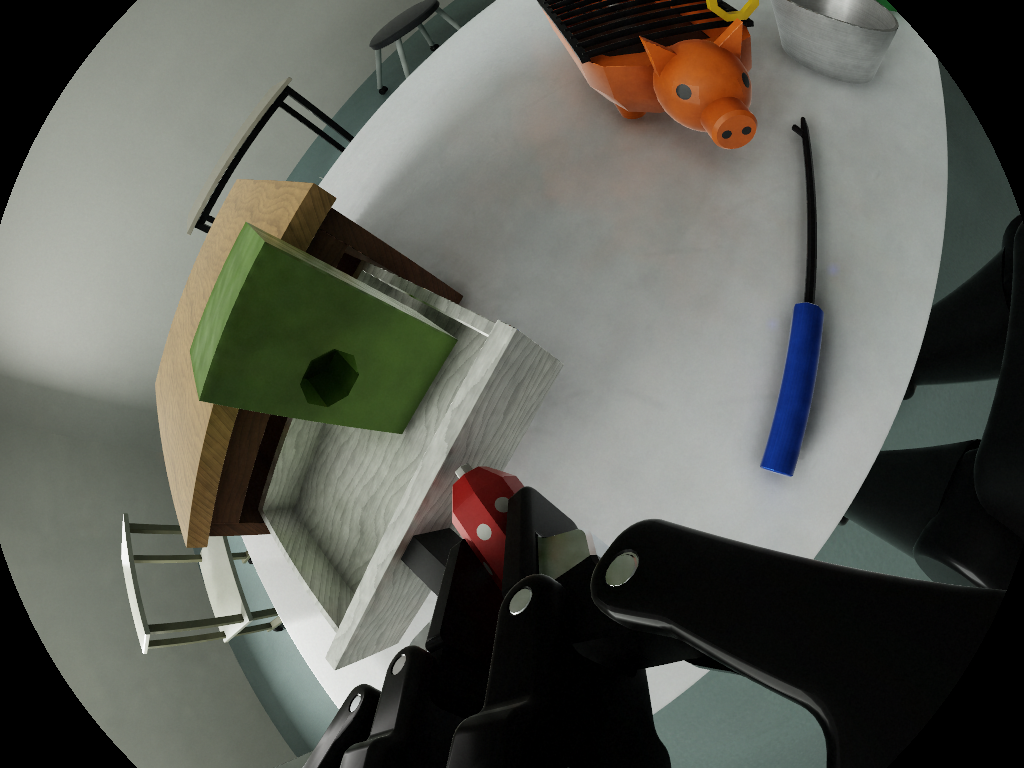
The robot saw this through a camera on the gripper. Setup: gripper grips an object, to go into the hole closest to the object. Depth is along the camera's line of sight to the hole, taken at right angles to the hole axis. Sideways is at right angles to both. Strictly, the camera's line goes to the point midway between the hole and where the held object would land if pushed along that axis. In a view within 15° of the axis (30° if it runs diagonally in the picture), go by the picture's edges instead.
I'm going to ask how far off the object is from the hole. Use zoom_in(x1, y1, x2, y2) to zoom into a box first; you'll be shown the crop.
zoom_in(270, 230, 630, 590)
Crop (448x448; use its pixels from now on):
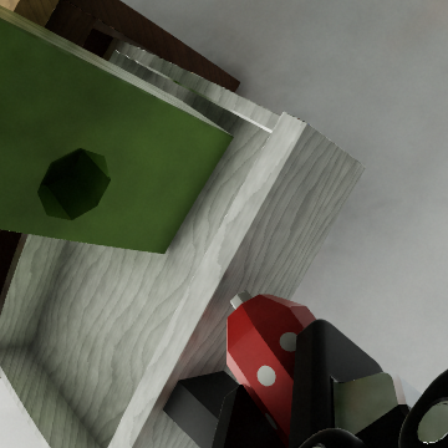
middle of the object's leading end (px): [239, 296]
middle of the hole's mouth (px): [75, 185]
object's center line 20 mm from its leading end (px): [285, 361]
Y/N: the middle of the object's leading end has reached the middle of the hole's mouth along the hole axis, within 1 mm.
no
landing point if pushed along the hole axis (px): [124, 184]
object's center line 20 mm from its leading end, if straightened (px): [297, 348]
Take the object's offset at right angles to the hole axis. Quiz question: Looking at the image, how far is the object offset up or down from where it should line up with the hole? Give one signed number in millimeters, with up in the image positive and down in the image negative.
+12 mm
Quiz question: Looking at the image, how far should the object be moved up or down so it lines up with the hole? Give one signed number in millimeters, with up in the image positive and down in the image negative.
-12 mm
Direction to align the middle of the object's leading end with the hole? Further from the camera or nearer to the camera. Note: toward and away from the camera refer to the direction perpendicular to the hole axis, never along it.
nearer
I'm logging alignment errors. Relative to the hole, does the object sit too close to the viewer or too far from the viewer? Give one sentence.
It sits too far from the viewer.
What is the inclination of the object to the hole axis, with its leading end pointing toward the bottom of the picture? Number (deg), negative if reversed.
-11.7
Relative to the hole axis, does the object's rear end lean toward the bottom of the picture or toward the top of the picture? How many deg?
down, 11.7 deg
